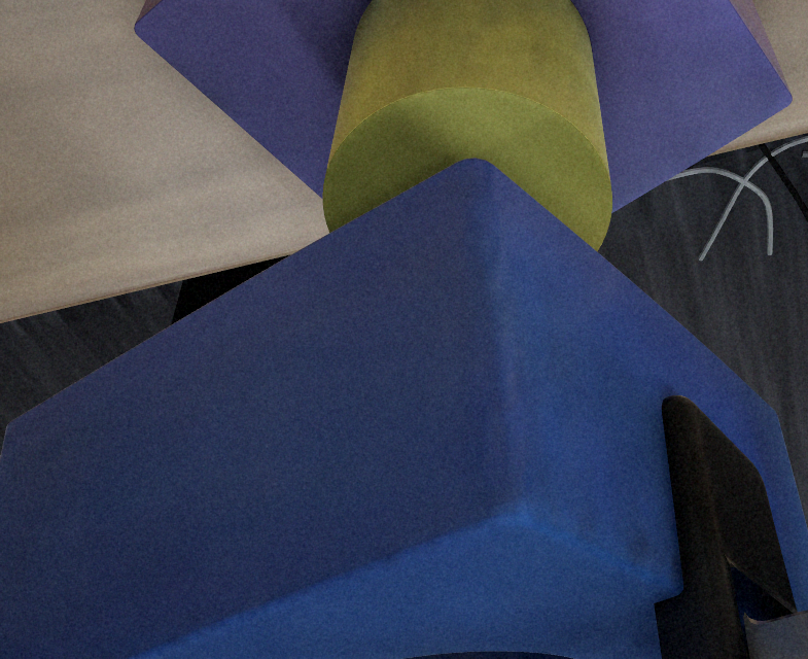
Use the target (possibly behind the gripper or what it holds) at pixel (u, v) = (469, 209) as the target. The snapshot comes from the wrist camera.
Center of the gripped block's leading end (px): (422, 419)
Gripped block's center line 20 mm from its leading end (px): (432, 559)
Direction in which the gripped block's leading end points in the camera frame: [-0.11, -0.83, 0.55]
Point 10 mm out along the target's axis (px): (470, 258)
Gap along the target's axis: 17.4 mm
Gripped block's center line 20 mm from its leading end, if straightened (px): (419, 544)
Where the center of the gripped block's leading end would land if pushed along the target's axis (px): (425, 330)
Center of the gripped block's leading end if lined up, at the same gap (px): (471, 298)
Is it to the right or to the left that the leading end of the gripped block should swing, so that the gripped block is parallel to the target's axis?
Right
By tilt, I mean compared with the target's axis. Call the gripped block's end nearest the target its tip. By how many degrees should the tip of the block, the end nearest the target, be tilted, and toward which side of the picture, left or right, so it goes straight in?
4° to the right
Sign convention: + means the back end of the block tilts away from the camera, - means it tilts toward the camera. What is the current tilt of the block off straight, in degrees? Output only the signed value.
+11
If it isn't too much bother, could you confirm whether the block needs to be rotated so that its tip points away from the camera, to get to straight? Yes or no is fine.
Yes
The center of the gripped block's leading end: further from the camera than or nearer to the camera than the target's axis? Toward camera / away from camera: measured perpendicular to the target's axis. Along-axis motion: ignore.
Further
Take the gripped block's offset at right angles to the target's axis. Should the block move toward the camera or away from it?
toward
